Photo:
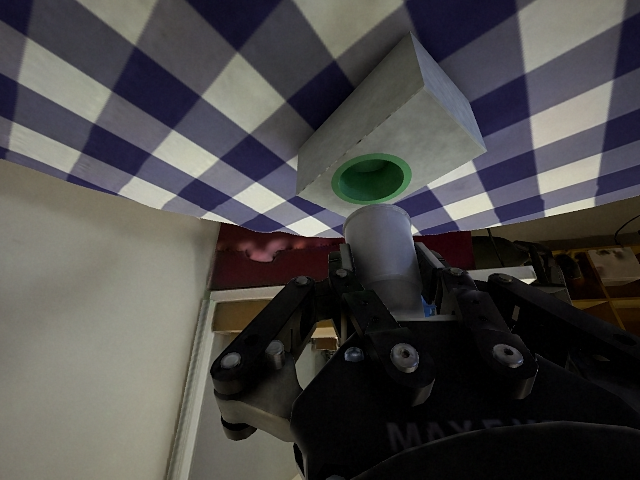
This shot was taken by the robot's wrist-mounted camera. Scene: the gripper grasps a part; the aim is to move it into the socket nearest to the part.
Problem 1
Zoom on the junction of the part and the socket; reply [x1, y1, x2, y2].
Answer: [280, 90, 510, 320]
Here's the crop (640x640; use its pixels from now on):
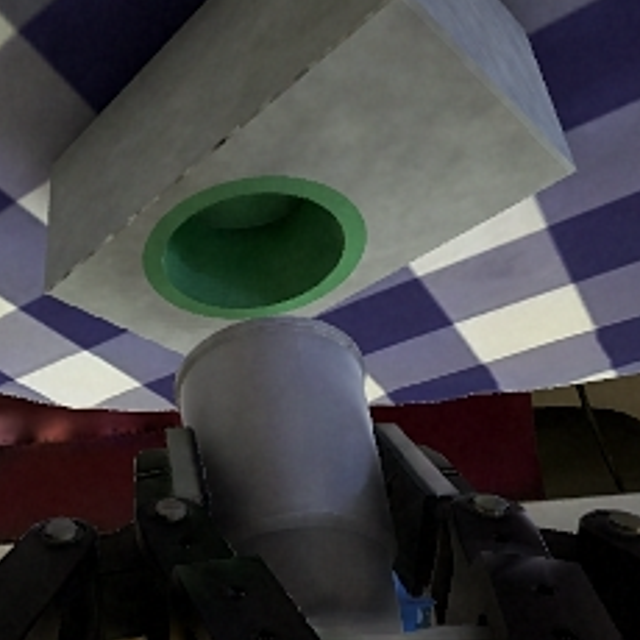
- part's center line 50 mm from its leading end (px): (298, 571)
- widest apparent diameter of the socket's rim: 184 px
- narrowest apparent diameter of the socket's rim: 113 px
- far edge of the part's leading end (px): (273, 438)
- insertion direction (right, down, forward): [0.01, -0.89, 0.45]
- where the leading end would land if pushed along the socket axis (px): (256, 270)
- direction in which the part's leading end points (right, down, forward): [0.01, -0.78, 0.63]
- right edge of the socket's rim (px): (344, 243)
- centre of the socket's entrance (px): (252, 257)
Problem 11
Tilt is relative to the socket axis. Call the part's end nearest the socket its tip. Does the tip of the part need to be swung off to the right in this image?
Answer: Yes.
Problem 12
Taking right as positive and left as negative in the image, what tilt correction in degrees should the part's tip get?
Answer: 2°
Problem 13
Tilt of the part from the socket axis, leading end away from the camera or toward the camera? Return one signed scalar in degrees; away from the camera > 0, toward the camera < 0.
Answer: +12
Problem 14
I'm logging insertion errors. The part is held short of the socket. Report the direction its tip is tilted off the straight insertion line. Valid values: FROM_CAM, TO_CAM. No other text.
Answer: FROM_CAM
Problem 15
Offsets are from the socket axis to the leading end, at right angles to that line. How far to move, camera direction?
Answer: 5.6 mm toward the camera.
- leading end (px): (267, 383)
